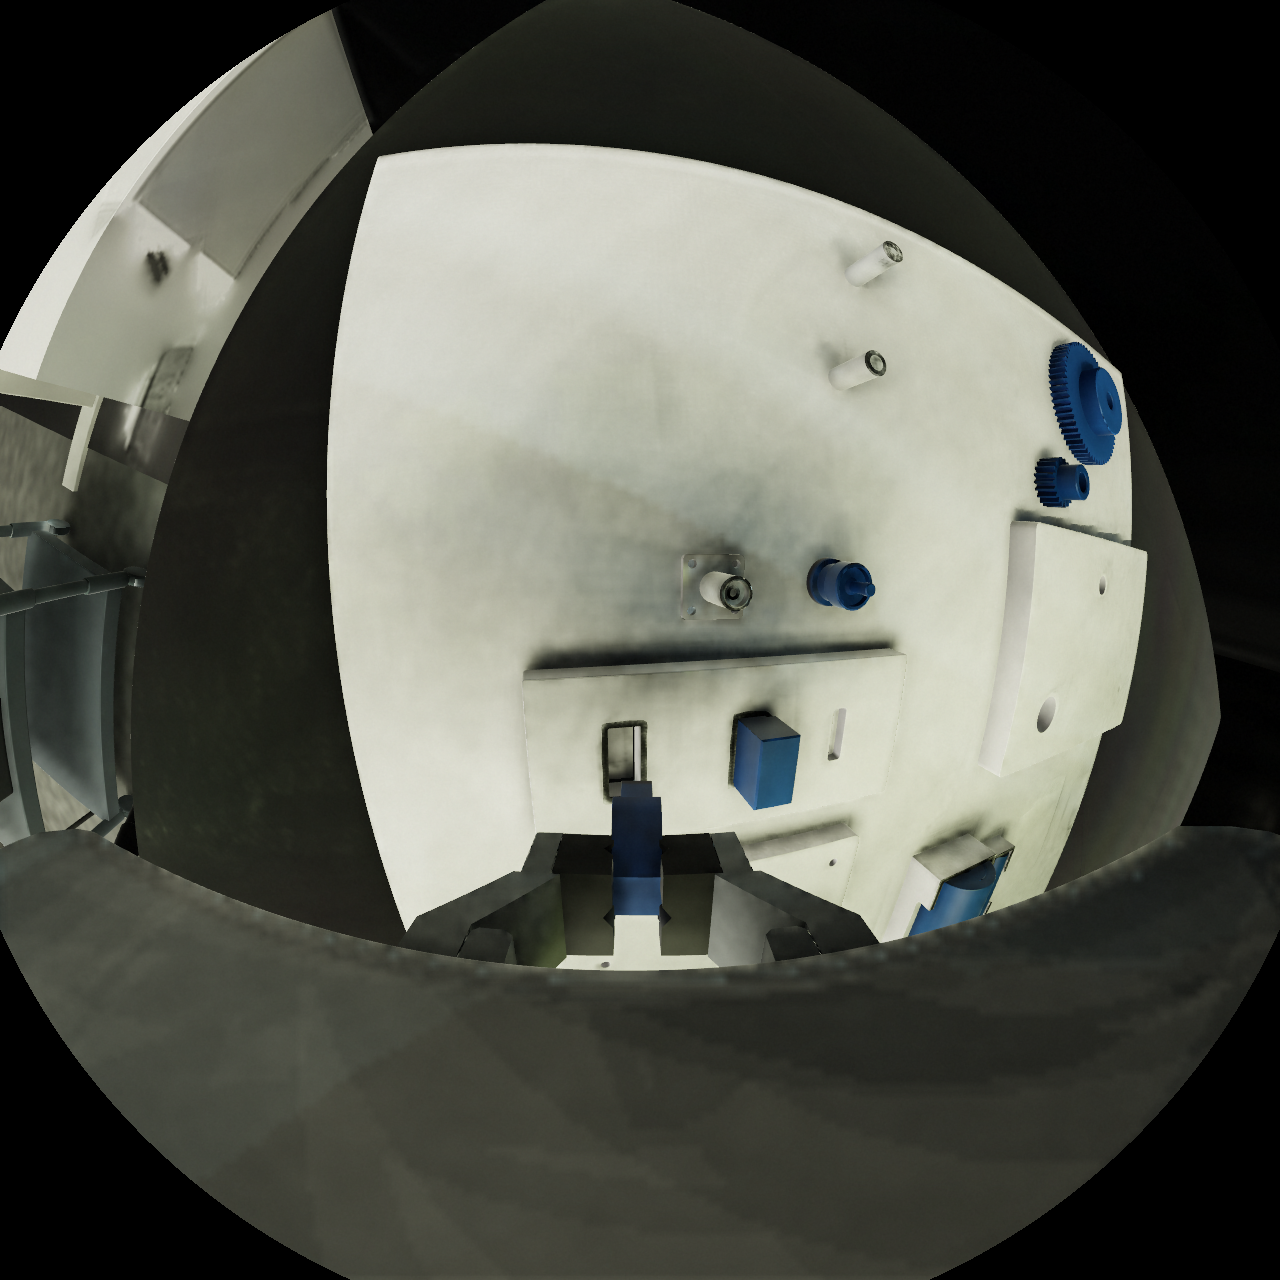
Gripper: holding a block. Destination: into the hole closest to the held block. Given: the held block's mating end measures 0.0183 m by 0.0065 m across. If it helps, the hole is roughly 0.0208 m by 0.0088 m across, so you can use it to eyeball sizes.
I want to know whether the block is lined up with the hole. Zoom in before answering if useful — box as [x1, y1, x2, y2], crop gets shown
[490, 680, 790, 980]
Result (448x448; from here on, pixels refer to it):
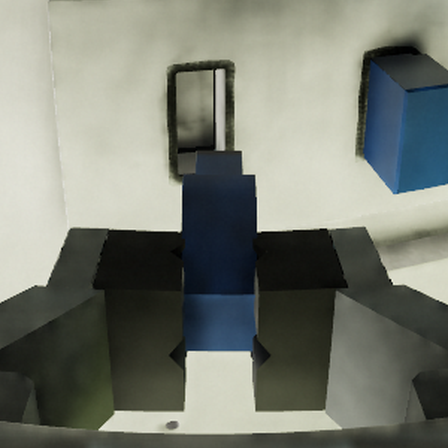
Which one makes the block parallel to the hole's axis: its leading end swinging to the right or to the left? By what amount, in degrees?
Left, 11 degrees
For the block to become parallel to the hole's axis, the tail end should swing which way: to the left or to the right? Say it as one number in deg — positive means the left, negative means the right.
-11
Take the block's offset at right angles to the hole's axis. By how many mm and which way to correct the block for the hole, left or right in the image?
2.2 mm right
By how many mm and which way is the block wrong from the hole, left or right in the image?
2.2 mm left
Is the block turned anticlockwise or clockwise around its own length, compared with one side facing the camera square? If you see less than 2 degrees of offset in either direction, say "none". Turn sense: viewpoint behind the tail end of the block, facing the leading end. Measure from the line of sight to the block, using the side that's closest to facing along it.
none
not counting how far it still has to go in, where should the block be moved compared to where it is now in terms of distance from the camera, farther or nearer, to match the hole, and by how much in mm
nearer, 1.1 mm
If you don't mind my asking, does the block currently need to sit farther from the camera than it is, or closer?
closer
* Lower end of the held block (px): x=218, y=203
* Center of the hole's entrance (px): x=201, y=124
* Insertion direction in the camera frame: [-0.21, -0.21, 0.96]
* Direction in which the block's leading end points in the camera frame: [-0.01, -0.23, 0.97]
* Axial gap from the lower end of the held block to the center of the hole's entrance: 23.0 mm
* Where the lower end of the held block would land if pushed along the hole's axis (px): x=191, y=133
